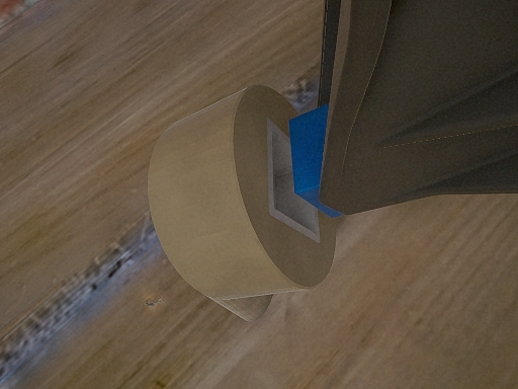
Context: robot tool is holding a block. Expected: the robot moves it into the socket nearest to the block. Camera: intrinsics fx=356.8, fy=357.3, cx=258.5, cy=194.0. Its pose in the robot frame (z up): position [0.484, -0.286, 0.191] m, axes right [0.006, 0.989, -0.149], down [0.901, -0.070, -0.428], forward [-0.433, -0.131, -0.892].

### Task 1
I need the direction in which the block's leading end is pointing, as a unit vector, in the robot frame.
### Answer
[0.02, -0.90, -0.43]

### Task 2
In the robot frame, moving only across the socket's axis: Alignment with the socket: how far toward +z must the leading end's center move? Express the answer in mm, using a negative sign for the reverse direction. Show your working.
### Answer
Move toward the bottom of the picture ≈ 2.4 mm, along [0.86, 0.22, -0.46]
Move away from the viewer ≈ 2.7 mm, along [-0.51, 0.37, -0.78]
z: 2.4 × -0.46 + 2.7 × -0.78 = -3.2 mm
So: -3.2

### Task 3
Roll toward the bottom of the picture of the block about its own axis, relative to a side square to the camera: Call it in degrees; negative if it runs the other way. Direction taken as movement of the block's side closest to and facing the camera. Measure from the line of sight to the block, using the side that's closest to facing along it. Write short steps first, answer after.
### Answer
Across its leading end, its midline runs from (306, 137) to (313, 207)
Square to the camera, that would run from (297, 133) to (322, 208)
So it's rolled about 30° toward the top of the picture
So: -30

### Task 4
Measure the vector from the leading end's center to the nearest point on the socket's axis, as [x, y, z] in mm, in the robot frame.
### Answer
[0.7, 1.5, -3.2]

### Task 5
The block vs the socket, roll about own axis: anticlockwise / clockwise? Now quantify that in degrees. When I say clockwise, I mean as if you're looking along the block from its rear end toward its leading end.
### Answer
anticlockwise, 2°

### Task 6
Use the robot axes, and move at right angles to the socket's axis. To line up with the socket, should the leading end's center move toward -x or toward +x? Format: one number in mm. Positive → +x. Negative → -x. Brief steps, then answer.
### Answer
Move toward the bottom of the picture ≈ 2.4 mm, along [0.86, 0.22, -0.46]
Move away from the viewer ≈ 2.7 mm, along [-0.51, 0.37, -0.78]
x: 2.4 × 0.86 + 2.7 × -0.51 = 0.7 mm
So: 0.7

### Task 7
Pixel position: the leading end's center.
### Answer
(309, 171)

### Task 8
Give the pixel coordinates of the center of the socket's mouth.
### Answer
(294, 183)

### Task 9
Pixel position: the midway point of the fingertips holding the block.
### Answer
(329, 170)

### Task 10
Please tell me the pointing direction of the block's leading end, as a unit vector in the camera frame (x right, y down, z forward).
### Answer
[-0.83, 0.26, 0.50]

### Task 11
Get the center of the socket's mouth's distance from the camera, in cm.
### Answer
12.0 cm

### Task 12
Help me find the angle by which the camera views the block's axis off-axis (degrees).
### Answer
69°

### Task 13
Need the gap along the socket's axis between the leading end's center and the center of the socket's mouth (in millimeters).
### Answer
7.4 mm

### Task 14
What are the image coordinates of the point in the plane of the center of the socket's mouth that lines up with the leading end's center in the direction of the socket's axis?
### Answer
(289, 177)

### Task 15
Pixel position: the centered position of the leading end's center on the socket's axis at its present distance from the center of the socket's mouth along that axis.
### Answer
(314, 177)
